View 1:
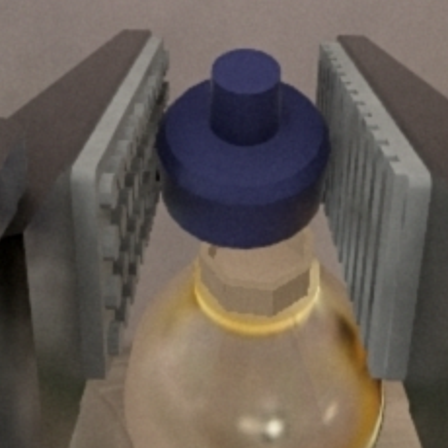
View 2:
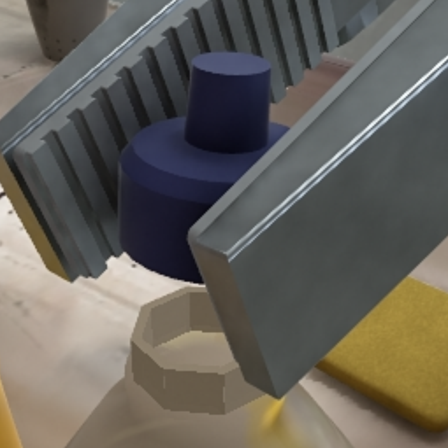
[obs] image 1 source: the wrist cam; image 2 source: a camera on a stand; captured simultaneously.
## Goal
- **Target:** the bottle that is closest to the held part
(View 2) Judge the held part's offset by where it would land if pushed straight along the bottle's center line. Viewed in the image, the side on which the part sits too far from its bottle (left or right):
Right

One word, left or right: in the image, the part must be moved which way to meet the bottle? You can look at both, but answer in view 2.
left

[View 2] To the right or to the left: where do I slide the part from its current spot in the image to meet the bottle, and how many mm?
To the left, 2.2 mm

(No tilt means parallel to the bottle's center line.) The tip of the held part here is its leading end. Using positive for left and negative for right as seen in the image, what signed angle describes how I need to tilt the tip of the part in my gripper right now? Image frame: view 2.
-4°

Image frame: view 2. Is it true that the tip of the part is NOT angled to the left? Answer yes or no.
no

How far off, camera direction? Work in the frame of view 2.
1.5 mm too close to the camera.

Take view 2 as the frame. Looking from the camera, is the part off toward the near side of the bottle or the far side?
Near side

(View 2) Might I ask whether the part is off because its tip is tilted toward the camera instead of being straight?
Yes
